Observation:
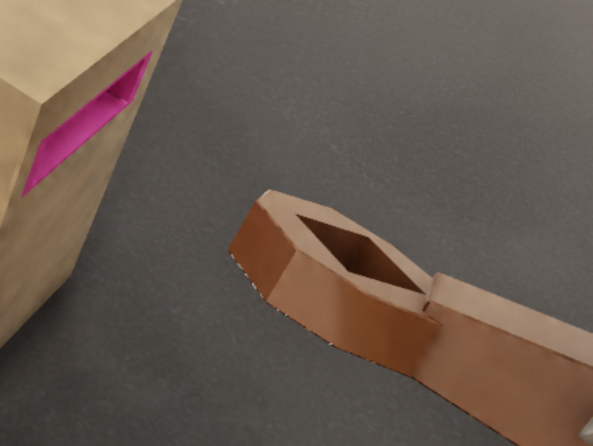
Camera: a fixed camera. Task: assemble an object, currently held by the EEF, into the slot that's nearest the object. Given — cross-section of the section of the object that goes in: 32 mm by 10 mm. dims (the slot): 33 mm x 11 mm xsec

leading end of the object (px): (248, 218)
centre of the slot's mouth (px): (90, 119)
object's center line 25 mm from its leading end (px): (382, 302)
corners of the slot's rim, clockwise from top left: (48, 138), (145, 58), (127, 103), (31, 187)
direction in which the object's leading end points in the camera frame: [-0.82, -0.50, 0.27]
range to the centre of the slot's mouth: 19.5 cm
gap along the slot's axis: 32 mm
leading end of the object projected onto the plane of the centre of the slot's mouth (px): (92, 119)
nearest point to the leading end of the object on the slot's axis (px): (247, 219)
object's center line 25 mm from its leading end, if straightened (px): (381, 303)
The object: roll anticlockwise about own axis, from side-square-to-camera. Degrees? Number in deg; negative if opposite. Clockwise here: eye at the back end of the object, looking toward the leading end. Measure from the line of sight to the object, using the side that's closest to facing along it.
17
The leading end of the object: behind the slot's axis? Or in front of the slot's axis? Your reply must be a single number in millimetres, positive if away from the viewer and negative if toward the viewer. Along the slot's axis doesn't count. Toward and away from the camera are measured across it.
1
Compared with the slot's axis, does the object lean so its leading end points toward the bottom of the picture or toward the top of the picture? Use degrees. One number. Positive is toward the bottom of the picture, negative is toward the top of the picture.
0
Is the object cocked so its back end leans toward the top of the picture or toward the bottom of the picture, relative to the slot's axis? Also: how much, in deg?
0°
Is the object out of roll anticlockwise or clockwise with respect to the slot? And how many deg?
22° clockwise
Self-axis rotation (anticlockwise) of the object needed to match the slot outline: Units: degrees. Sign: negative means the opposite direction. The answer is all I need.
22
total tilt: 0°
